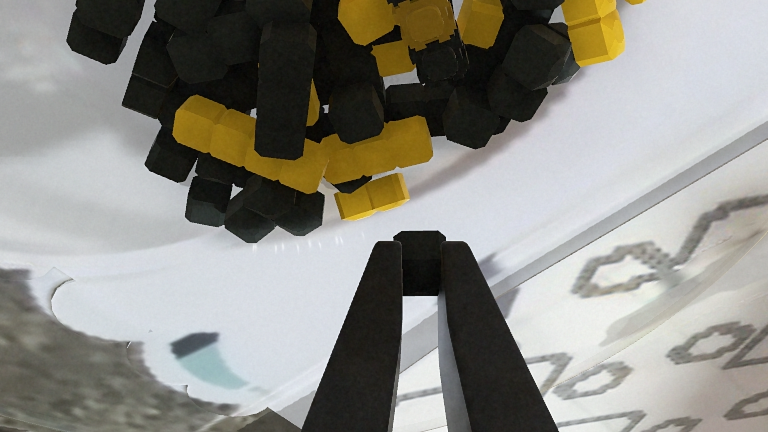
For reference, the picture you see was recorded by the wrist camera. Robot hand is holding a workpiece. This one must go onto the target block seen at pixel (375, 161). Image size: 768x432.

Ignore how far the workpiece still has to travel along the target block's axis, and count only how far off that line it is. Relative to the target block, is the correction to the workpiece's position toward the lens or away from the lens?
Toward the lens
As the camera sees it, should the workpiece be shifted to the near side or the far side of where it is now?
the near side
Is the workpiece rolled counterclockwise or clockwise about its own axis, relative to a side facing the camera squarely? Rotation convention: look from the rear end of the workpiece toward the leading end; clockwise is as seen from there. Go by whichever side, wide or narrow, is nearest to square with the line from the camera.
Clockwise
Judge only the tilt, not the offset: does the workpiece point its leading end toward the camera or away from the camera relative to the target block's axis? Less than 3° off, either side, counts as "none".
none
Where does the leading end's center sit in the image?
[419, 249]
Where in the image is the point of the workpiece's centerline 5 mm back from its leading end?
[420, 271]
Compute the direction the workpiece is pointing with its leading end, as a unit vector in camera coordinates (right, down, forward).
[0.00, -0.67, 0.74]
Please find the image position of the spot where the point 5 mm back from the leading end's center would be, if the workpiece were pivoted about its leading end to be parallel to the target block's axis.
[421, 271]
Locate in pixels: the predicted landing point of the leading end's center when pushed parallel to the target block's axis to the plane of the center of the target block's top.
[411, 167]
